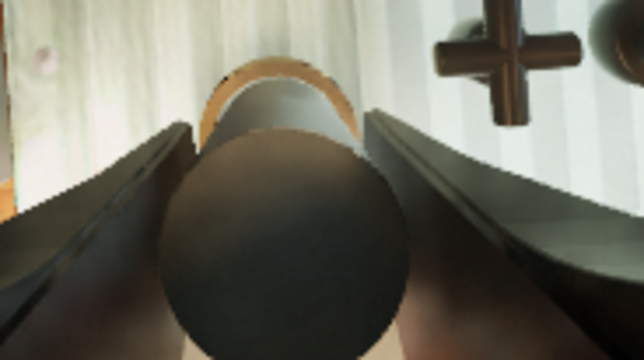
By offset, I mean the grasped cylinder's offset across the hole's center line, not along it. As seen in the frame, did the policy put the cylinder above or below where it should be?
Above

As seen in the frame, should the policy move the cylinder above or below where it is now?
Below

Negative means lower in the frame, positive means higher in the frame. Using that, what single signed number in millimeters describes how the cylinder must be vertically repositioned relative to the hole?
-2.5 mm

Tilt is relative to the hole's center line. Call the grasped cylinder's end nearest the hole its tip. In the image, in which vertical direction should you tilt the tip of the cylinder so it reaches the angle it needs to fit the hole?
Up

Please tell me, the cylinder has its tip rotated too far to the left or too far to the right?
Too far to the right.

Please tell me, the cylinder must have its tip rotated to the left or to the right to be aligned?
To the left.

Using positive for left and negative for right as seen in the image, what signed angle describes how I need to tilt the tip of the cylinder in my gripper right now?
2°
